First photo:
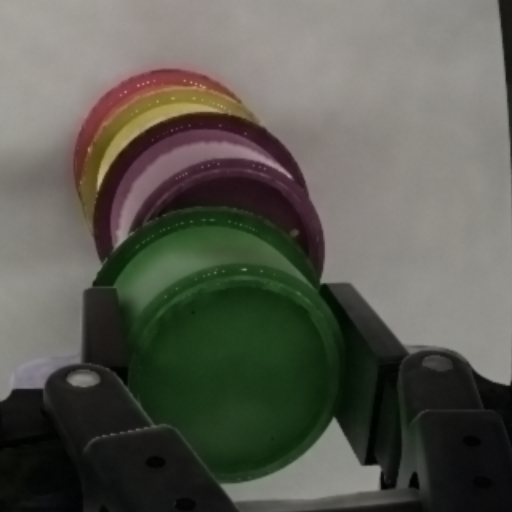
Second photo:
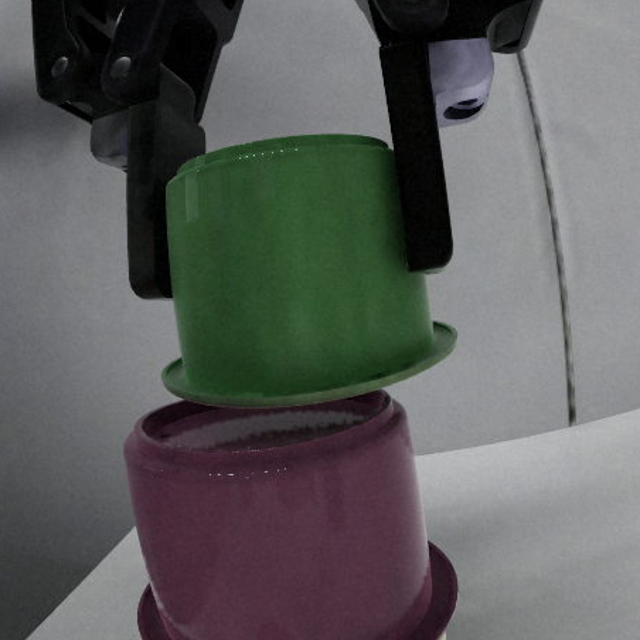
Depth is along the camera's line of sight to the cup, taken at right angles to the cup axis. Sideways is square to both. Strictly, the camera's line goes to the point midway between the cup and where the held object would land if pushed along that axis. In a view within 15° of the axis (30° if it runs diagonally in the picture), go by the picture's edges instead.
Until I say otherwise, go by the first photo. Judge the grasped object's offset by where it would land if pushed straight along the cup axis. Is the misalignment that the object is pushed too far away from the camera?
Yes

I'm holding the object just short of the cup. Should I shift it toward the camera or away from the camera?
I should shift it toward the camera.

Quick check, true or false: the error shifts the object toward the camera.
False

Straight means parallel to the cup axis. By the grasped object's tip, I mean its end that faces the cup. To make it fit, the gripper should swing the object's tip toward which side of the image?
Right

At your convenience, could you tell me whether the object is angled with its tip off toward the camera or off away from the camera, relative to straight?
Away

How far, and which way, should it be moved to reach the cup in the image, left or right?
10.9 mm right

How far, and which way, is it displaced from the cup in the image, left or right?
10.9 mm left

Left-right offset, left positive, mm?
10.9 mm
